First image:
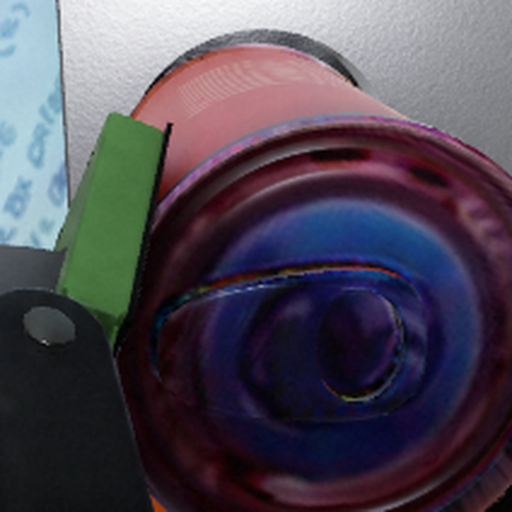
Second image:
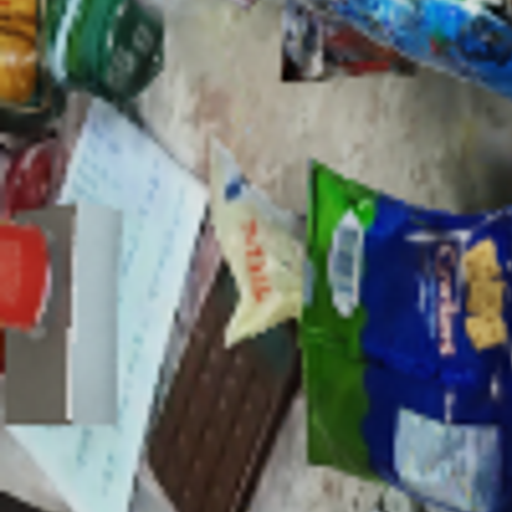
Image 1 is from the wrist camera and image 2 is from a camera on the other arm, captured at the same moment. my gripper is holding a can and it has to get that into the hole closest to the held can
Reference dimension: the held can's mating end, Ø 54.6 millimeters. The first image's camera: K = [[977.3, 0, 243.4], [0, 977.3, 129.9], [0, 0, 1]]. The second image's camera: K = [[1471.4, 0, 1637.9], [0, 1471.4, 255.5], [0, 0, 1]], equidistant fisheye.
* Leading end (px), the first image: (251, 179)
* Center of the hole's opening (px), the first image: (260, 166)
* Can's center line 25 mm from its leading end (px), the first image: (269, 212)
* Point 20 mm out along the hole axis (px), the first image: (274, 185)
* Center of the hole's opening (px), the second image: (39, 283)
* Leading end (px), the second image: (30, 277)
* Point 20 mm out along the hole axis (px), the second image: (11, 279)
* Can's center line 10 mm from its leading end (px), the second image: (16, 275)
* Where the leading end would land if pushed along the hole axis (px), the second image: (38, 278)
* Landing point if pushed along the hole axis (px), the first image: (248, 174)
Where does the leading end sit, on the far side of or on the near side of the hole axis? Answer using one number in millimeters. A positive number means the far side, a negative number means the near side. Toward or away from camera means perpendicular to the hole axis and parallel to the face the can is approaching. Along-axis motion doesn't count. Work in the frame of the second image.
1.9
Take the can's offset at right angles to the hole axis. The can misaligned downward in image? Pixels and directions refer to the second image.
No
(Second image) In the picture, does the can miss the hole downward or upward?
It misses upward in the picture.
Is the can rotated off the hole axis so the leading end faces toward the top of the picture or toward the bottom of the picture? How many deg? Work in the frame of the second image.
1 deg up
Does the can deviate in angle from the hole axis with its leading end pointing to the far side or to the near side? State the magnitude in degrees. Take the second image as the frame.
2 deg to the near side
